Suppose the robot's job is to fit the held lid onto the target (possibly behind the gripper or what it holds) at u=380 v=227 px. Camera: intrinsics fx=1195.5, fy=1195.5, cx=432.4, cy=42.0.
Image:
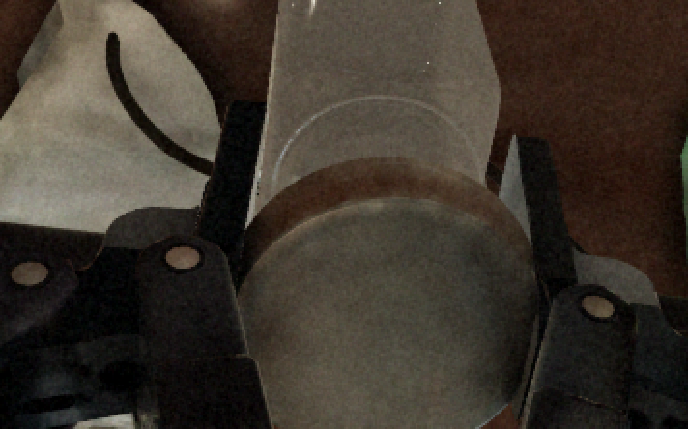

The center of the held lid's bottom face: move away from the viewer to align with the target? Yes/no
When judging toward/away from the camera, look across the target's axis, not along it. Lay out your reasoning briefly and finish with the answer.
Leading end at (383, 290), target at (380, 227)
Gap along the axis ≈ 29.6 mm
Pushed straight on, it lands at (380, 187)
Its miss has a component of 39.3 px toward the viewer
Scale that way ≈ 5.08 px/mm
Offset = 39.3 / 5.08 = 7.7 mm
So: yes
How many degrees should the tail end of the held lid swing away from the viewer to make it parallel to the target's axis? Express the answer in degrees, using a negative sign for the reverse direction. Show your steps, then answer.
Leading end at (383, 290)
10 mm back along its center line: (384, 333)
If it were straight, that would be at (384, 333)
The difference has a component of 0.2 px away from the viewer
At about 5.94 px/mm, that's 0.2 / 5.94 = 0.0 mm
Its tail end leans asin(0.0 / 10) = 0° that way
So: 0
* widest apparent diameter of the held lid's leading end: 309 px
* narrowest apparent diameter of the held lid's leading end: 257 px
